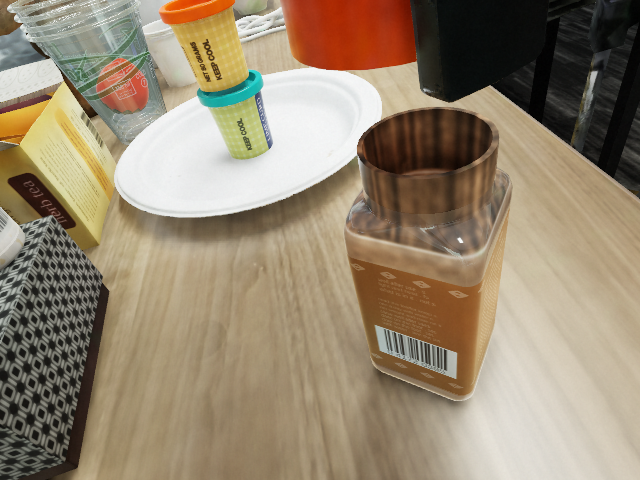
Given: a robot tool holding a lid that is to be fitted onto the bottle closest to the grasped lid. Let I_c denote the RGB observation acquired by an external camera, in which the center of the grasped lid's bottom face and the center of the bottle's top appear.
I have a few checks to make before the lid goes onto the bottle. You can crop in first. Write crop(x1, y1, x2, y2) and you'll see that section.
crop(210, 0, 530, 320)
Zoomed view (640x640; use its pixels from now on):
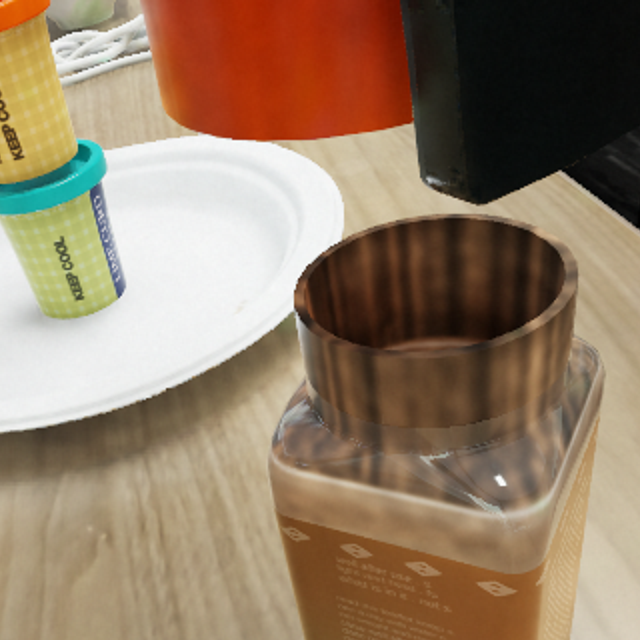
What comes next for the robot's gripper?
Shift the lid 6.6 mm right and 4.1 mm to the far side. Then slide it straight on.
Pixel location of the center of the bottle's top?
[429, 277]
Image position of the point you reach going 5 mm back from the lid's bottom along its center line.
[356, 6]
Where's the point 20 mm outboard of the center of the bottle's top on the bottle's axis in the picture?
[424, 129]
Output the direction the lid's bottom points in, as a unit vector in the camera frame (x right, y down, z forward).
[0.20, 0.72, 0.66]
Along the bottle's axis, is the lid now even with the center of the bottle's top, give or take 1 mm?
no
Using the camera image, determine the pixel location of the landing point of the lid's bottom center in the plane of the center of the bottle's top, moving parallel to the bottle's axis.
[379, 299]
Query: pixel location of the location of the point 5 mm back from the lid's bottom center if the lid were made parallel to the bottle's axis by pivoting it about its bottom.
[356, 6]
